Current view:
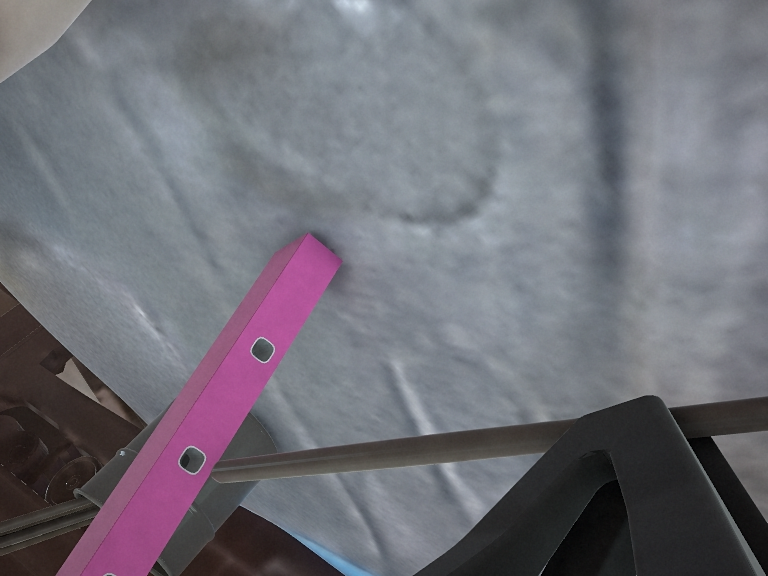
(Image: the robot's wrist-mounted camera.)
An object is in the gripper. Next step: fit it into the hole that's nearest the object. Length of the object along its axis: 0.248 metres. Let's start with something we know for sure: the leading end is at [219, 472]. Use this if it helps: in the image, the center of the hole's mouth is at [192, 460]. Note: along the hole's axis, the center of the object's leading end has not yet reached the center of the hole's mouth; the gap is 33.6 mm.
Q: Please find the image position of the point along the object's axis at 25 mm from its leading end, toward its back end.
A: [262, 467]
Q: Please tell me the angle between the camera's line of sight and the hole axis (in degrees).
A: 17
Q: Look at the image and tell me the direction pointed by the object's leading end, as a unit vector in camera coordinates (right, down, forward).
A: [-0.63, 0.22, 0.75]
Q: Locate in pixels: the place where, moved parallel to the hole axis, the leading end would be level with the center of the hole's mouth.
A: [185, 473]
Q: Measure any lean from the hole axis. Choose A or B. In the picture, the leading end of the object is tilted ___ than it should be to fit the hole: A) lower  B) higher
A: A
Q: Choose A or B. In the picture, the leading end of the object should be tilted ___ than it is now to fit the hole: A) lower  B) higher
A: B
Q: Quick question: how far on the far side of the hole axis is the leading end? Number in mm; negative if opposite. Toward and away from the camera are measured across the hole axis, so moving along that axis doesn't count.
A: -2
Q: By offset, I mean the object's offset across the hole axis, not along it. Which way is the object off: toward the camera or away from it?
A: Toward the camera, 2 mm.
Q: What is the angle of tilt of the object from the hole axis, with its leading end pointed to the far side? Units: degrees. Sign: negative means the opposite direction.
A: -8
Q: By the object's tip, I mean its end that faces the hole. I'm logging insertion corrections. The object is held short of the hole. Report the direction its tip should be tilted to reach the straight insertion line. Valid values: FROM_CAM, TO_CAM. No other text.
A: FROM_CAM
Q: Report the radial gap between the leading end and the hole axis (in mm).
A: 5
